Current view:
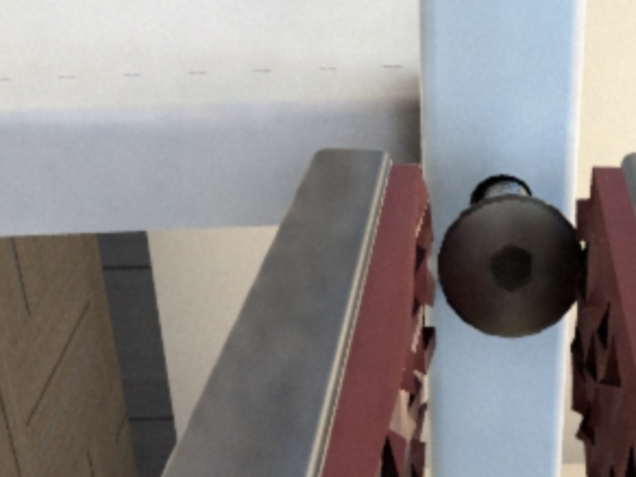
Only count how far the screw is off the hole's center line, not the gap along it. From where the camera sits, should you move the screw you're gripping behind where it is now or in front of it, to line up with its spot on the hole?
Behind
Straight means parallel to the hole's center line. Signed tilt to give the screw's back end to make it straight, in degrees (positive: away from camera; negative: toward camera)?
+18°
